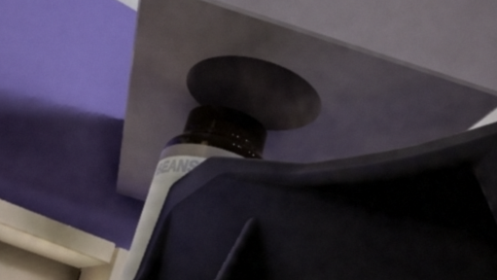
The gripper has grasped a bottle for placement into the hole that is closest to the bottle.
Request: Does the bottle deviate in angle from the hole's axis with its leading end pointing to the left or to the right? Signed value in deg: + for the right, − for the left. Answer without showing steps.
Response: 0.7

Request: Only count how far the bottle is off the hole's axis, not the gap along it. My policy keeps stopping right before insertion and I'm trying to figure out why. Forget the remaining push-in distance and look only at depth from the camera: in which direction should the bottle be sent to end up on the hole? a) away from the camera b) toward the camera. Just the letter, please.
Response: b

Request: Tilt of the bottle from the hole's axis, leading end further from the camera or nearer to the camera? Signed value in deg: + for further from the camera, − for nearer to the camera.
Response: -0.4

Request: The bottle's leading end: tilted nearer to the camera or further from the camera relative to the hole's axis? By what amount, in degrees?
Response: Nearer, 0.4°

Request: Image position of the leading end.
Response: (227, 126)

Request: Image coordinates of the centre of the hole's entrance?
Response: (252, 96)

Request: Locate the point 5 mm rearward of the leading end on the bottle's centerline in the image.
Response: (221, 146)

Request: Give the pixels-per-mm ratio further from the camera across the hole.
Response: 2.4

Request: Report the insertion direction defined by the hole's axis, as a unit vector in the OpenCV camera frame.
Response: [0.24, -0.88, 0.40]

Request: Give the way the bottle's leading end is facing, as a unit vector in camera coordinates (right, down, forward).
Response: [0.26, -0.88, 0.39]

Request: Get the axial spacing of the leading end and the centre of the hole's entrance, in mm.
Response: 2.9 mm

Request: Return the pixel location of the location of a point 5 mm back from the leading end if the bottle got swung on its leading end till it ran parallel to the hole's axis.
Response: (222, 146)

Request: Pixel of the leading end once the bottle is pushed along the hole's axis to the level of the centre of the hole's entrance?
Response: (230, 115)

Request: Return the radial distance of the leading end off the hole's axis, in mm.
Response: 11.6 mm
